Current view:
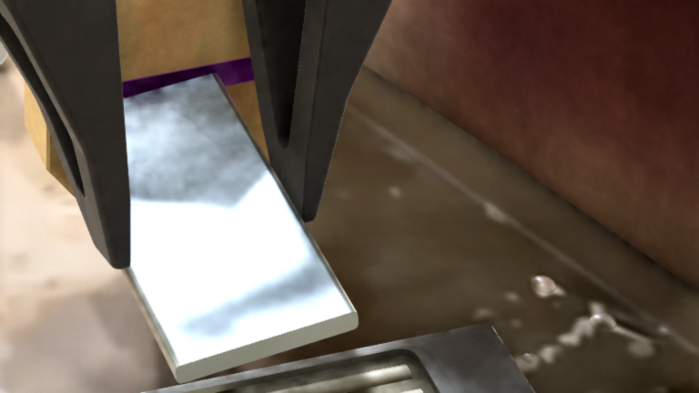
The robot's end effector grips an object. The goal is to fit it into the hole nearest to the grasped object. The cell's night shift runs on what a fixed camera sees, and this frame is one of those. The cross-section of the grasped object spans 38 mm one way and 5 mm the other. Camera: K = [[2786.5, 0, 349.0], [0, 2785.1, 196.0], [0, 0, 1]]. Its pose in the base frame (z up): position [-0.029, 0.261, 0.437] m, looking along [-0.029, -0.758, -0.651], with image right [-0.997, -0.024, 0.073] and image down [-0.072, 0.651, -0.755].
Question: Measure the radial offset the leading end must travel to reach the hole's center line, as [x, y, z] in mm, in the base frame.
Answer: [-9.5, -4.2, 3.3]
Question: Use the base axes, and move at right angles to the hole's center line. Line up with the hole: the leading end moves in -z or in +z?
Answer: +z
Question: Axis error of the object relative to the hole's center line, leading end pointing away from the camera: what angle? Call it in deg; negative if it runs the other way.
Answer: 1
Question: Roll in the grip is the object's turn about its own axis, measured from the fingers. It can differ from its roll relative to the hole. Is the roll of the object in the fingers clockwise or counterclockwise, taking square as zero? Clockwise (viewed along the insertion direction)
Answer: counterclockwise
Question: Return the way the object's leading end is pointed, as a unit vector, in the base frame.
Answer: [0.40, -0.92, -0.01]
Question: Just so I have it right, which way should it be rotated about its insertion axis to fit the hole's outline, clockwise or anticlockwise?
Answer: Clockwise
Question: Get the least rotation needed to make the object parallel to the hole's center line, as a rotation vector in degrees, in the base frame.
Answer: [-1, 0, 0]
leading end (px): [136, 104]
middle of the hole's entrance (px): [181, 82]
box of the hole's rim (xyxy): [94, 54, 267, 111]
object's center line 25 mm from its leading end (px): [174, 175]
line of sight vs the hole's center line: 43 degrees
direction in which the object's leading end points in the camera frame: [-0.37, -0.62, 0.69]
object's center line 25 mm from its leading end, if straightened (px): [175, 176]
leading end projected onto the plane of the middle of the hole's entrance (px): [135, 103]
